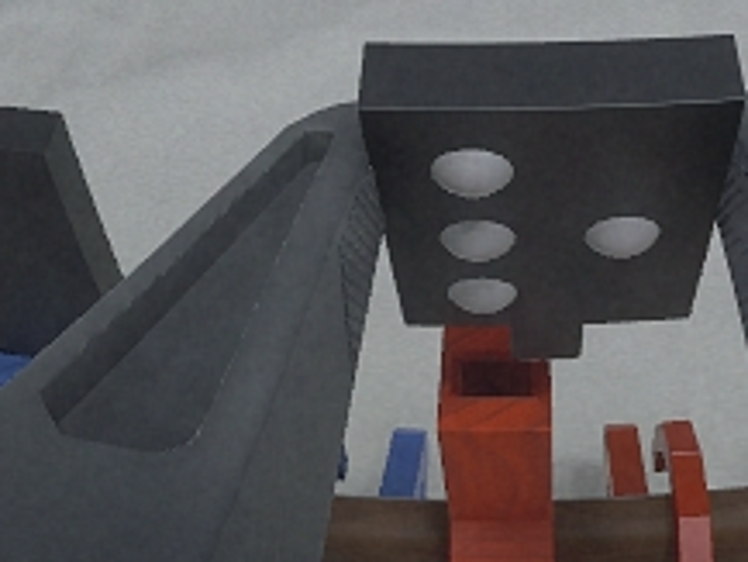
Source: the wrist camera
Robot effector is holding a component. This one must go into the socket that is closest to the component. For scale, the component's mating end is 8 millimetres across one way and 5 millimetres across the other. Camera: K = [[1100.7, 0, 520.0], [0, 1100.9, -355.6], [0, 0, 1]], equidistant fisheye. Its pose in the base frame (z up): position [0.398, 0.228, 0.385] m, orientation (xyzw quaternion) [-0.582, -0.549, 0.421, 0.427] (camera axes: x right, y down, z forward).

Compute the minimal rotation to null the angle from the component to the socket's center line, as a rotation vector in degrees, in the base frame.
[0, -15, 0]
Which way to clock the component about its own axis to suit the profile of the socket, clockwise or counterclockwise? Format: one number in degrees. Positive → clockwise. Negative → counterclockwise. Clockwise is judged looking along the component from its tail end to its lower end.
1
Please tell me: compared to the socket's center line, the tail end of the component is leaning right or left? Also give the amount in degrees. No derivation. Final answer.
0°
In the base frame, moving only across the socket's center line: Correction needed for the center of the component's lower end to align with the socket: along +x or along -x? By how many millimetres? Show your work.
Move right ≈ -6.2 mm, along [0.01, 1.00, 0.00]
Move farther from the camera ≈ 4.2 mm, along [-1.00, 0.01, 0.00]
x: -6.2 × 0.01 + 4.2 × -1.0 = -4.3 mm
Answer: 4.3 mm -x
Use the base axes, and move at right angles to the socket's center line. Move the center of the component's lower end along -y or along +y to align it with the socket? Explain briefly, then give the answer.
Move right ≈ -6.2 mm, along [0.01, 1.00, 0.00]
Move farther from the camera ≈ 4.2 mm, along [-1.00, 0.01, 0.00]
y: -6.2 × 1.0 + 4.2 × 0.01 = -6.2 mm
Answer: -y
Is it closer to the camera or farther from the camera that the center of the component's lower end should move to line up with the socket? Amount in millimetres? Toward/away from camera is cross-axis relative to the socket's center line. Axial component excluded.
4.2 mm farther
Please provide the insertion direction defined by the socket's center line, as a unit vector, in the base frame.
[0.00, 0.00, -1.00]
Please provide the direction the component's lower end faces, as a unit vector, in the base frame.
[-0.25, 0.00, -0.97]
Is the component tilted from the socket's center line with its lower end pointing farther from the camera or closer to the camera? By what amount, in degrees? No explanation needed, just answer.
15° farther
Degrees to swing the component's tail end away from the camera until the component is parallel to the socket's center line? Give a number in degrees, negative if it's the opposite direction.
15
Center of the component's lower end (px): [545, 349]
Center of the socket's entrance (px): [495, 374]
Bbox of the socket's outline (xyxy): [454, 353, 535, 395]
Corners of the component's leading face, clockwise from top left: [515, 335], [574, 333], [576, 363], [515, 364]
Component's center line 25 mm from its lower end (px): [547, 257]
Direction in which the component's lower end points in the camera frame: [0.01, 0.86, 0.51]
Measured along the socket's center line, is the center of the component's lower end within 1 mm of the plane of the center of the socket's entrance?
No
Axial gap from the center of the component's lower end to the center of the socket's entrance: 10.9 mm
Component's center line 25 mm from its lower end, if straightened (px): [543, 209]
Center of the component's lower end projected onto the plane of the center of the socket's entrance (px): [546, 398]
